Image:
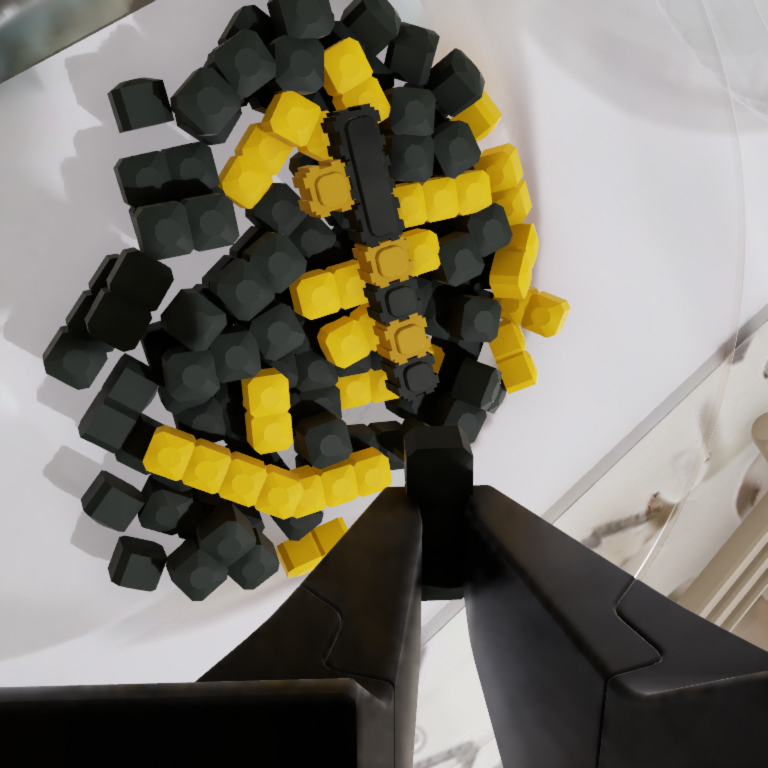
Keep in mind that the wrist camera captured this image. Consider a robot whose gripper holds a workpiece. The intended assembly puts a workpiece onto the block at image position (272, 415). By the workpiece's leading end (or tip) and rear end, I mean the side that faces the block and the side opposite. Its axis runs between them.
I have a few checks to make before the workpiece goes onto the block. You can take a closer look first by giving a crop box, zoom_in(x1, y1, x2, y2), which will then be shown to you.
zoom_in(190, 310, 510, 630)
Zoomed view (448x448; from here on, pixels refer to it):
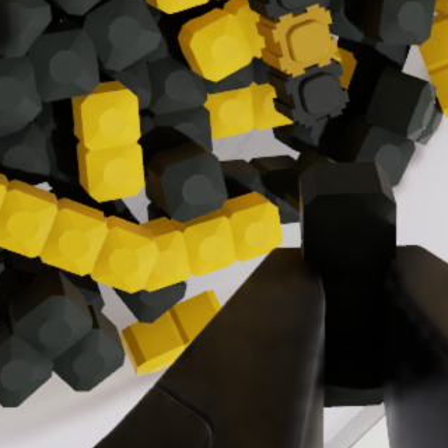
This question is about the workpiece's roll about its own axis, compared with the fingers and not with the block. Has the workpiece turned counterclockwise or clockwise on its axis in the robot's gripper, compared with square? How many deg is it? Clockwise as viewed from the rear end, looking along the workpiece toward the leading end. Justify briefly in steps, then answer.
Across its leading end, its midline runs from (300, 270) to (386, 266)
Square in the fingers, that would run from (300, 269) to (386, 267)
So it's rolled about 1° counterclockwise
Answer: 1° counterclockwise
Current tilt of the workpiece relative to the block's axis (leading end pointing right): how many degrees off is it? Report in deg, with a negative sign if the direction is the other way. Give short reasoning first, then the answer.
Leading end at (343, 268)
10 mm back along its center line: (353, 325)
If it were straight, that would be at (393, 308)
The difference has a component of 36.2 px left
At about 9.95 px/mm, that's 36.2 / 9.95 = 3.6 mm
Its rear end leans asin(3.6 / 10) = 21° that way, so its leading end points right
Answer: 21
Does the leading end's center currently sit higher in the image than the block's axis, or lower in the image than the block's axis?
Lower
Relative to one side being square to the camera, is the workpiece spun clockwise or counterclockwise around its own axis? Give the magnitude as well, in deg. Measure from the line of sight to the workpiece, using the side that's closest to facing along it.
8° clockwise
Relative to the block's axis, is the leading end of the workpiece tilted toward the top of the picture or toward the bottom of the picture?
Up
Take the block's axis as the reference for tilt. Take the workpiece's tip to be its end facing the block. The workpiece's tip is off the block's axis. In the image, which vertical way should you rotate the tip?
Down
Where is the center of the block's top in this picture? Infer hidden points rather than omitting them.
(115, 148)
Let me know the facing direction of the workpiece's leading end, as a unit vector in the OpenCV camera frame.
[-0.03, -0.38, 0.92]
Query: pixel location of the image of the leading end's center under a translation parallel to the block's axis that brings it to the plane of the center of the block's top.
(194, 149)
